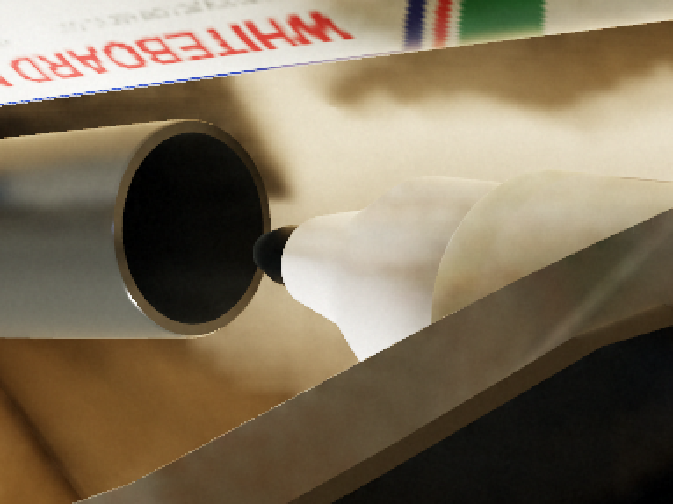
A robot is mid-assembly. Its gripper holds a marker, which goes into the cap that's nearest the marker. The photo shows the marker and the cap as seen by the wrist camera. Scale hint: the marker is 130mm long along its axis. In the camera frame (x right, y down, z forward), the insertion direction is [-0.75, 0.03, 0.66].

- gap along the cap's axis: 6.6 mm
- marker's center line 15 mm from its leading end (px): (399, 276)

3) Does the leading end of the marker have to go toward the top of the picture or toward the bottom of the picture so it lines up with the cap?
up

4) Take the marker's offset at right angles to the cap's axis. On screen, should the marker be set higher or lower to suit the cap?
higher
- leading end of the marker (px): (263, 250)
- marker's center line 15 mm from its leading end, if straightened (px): (438, 242)

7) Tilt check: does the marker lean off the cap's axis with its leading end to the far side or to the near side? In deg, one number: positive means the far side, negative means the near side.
+13

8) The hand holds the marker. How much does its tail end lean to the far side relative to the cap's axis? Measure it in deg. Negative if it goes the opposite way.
-13
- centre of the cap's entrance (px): (194, 227)
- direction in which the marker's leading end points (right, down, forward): [-0.59, -0.11, 0.80]
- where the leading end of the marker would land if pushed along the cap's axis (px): (195, 253)
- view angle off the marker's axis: 34°
